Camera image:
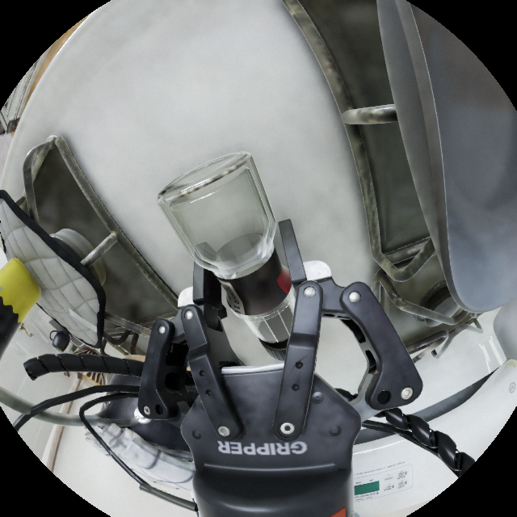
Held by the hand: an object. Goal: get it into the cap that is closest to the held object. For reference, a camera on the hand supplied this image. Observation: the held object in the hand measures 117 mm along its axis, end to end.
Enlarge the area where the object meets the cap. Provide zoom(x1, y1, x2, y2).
zoom(110, 100, 410, 400)
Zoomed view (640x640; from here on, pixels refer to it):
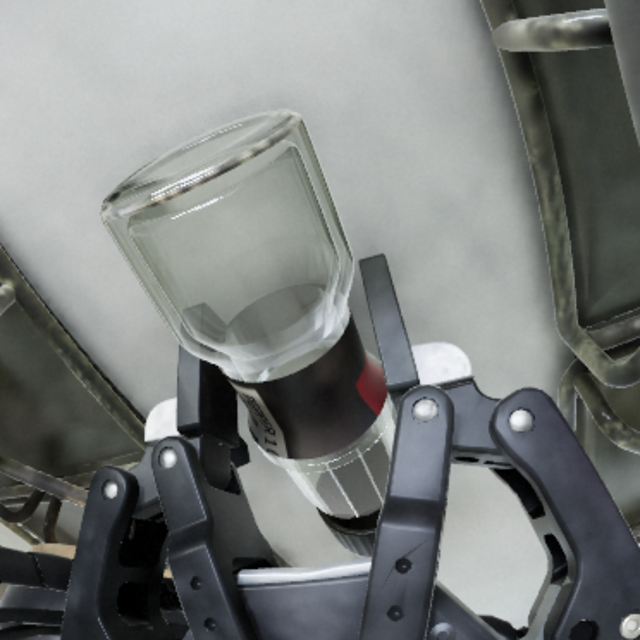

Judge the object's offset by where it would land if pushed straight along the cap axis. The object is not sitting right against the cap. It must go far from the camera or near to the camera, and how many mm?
Far from the camera, by 2.1 mm.

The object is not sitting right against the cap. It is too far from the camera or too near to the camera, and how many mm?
Too near to the camera, by 2.1 mm.

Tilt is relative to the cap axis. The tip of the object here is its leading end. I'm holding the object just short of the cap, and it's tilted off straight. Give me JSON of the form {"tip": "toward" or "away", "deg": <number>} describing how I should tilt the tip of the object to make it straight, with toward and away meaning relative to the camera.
{"tip": "toward", "deg": 3}

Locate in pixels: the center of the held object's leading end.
(354, 472)

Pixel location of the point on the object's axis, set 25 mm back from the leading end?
(333, 432)

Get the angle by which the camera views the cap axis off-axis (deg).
36

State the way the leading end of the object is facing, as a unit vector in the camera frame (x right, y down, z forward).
[0.33, 0.73, 0.60]

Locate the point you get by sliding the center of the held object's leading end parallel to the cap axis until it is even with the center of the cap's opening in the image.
(363, 491)

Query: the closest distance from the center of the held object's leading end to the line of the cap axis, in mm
3.2
